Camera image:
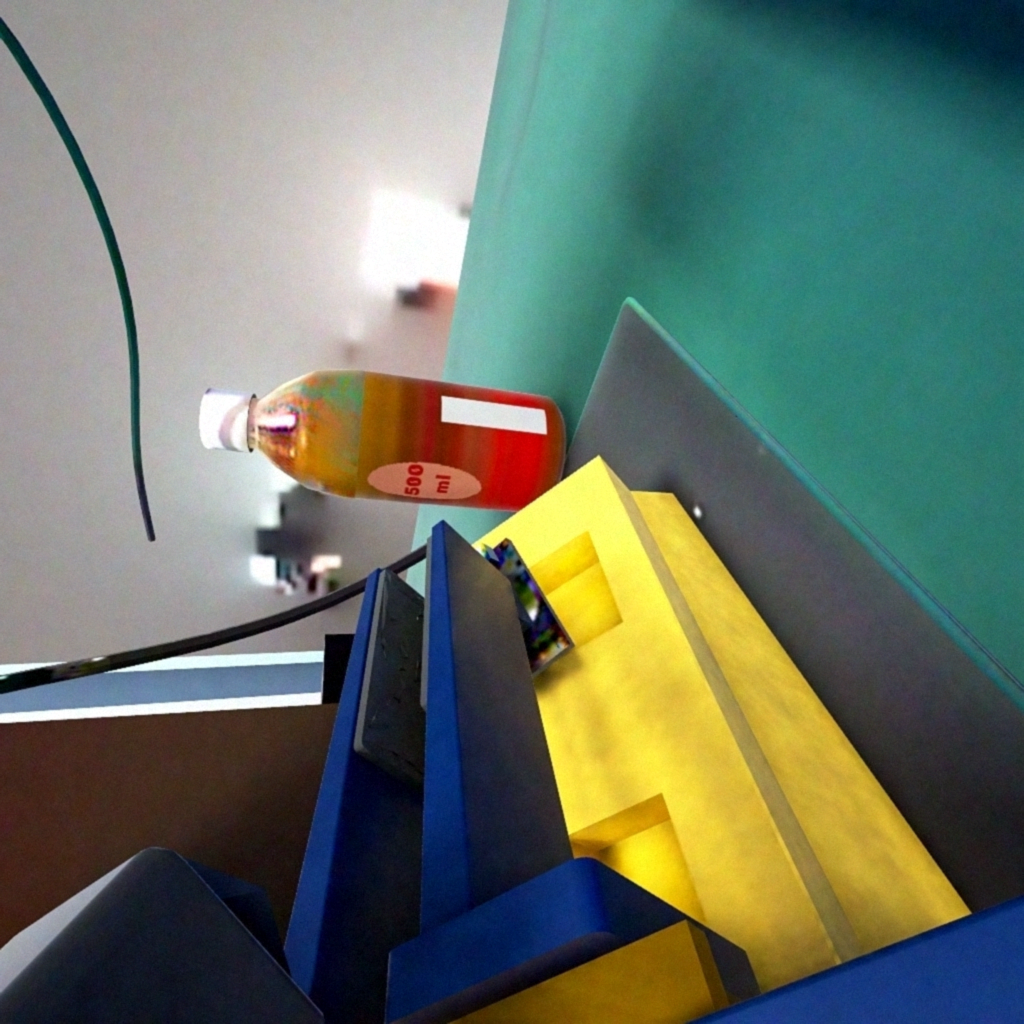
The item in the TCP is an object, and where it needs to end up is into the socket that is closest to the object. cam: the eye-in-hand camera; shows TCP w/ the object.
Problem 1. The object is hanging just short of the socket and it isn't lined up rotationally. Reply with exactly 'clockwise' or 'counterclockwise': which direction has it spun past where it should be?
counterclockwise
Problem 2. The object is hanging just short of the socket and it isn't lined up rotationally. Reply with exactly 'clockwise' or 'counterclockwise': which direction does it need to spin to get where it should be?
clockwise
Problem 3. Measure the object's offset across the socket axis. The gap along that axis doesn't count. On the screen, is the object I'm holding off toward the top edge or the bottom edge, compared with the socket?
bottom
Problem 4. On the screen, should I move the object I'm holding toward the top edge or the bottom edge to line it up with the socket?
top
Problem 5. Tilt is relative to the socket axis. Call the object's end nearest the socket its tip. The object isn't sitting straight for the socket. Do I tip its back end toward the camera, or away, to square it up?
Away
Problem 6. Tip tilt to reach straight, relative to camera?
17° toward the camera.
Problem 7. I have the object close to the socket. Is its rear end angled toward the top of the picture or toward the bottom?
Bottom
